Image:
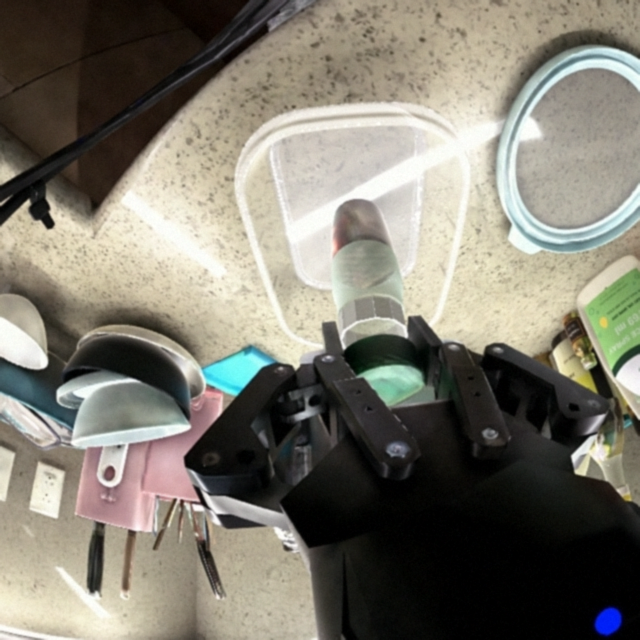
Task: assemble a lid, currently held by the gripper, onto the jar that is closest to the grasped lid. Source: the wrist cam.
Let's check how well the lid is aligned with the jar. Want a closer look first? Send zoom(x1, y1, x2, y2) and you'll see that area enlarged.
zoom(310, 300, 440, 430)
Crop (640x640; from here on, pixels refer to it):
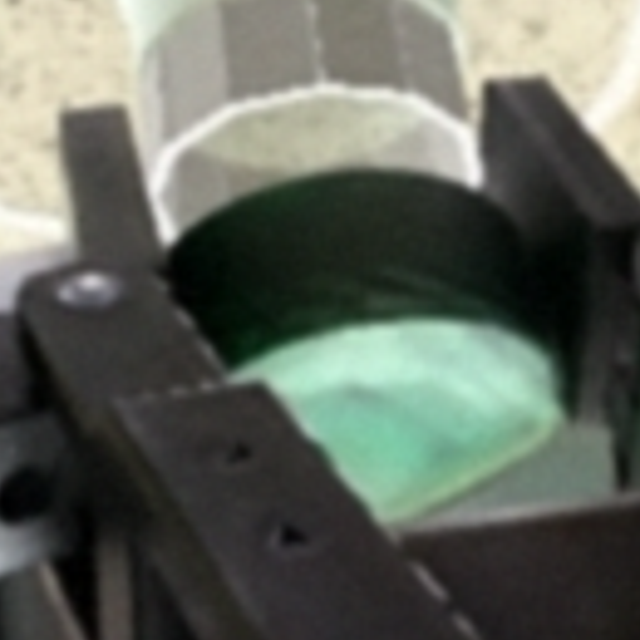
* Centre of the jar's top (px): (315, 189)
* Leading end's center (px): (331, 300)
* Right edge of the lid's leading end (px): (531, 260)
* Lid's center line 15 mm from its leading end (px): (358, 423)
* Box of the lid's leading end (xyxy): [130, 163, 525, 413]
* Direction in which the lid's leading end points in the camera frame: [-0.07, -0.72, 0.69]
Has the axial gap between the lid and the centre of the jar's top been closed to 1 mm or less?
No
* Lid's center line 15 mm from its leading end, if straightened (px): (347, 433)
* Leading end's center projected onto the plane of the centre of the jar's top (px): (317, 190)
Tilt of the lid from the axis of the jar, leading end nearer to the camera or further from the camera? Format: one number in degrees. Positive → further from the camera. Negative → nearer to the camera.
+6
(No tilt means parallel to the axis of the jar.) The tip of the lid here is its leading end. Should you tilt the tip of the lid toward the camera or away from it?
toward
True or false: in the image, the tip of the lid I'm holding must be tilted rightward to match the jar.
True
